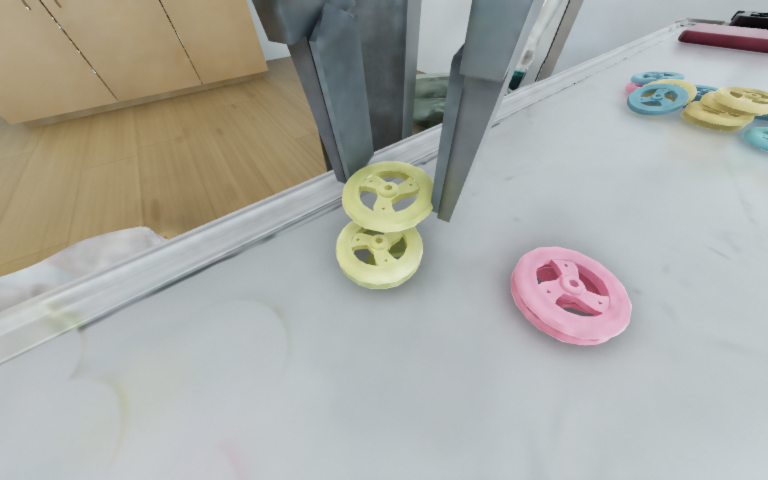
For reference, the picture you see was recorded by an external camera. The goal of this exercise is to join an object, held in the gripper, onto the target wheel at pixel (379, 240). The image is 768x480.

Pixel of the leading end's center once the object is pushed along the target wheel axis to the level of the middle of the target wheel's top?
[388, 222]

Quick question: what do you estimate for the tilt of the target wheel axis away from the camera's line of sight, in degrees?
41 deg

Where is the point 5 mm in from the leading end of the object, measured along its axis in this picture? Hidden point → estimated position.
[388, 187]

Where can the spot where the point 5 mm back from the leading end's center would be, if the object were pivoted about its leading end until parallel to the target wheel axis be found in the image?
[388, 186]

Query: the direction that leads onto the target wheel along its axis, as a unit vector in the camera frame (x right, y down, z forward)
[0.01, 0.65, 0.76]

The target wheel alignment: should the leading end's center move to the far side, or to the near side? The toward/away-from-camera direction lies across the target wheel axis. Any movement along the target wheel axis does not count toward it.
Near side

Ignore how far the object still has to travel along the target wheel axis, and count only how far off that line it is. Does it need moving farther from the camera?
No.

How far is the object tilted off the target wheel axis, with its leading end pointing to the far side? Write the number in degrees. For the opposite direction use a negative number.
5

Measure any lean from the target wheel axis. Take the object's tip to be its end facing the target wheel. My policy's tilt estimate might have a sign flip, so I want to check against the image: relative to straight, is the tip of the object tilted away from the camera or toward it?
The tip is tilted away from the camera.

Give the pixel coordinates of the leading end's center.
[388, 199]

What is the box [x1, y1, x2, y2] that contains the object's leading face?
[344, 170, 434, 234]

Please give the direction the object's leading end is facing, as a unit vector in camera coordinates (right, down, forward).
[0.06, 0.59, 0.81]
